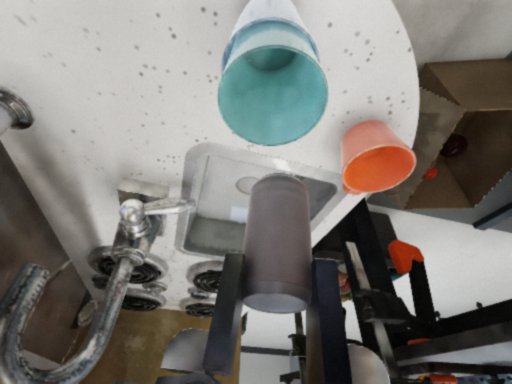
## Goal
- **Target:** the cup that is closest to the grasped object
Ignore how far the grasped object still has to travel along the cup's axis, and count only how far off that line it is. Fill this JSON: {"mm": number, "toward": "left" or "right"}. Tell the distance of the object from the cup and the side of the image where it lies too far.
{"mm": 1.6, "toward": "right"}

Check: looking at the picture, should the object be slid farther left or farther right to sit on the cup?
Farther left

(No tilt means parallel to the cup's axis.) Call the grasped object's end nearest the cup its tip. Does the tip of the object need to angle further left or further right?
Further left

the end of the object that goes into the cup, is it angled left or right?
right

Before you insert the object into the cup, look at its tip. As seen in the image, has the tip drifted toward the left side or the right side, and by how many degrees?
The right side, 4 degrees

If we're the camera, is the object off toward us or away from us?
away from us

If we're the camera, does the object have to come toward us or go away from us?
toward us
